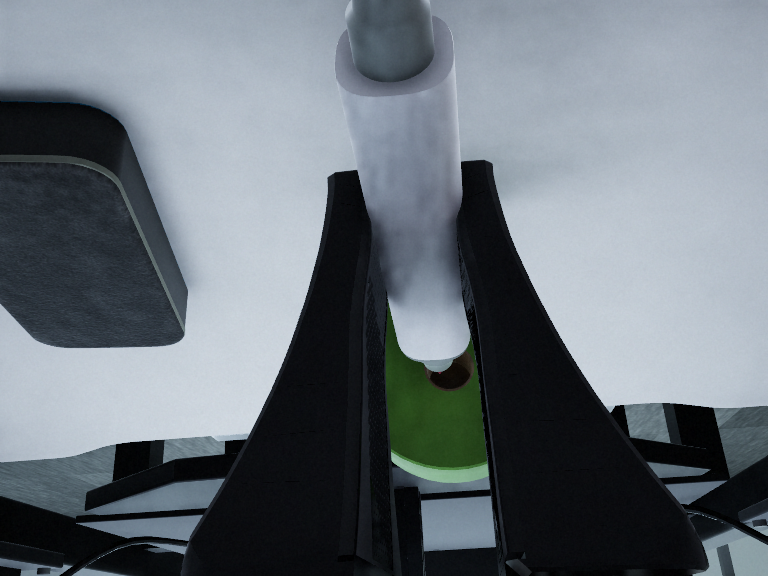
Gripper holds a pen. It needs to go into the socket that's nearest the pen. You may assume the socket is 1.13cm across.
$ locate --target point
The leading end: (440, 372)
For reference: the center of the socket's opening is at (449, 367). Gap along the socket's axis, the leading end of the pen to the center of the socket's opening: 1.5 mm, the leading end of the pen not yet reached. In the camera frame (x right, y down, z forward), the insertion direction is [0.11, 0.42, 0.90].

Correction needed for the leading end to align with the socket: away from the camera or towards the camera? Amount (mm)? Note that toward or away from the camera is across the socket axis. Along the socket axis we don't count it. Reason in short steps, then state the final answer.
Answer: Leading end at (440, 372), socket at (449, 367)
Gap along the axis ≈ 1.5 mm
Pushed straight in, it lands at (440, 374)
Its miss has a component of 6.2 px towards the camera
Scale that way ≈ 3.81 px/mm
Offset = 6.2 / 3.81 = 1.6 mm
So: away, 1.6 mm
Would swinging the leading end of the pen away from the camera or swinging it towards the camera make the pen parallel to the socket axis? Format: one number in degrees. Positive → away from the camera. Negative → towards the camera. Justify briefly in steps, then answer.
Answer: If it were straight, the pen would be seen about 18° from end-on
It's seen about 26° from end-on
Its tail end leans 26 - 18 = 8° away from the camera, so its leading end points towards the camera
So: 8
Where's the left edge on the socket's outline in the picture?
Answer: (426, 369)
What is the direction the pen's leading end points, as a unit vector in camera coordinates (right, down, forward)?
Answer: [0.12, 0.52, 0.84]
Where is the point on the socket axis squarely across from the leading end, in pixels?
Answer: (448, 365)
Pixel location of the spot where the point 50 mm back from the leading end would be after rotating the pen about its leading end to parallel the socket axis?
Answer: (428, 289)
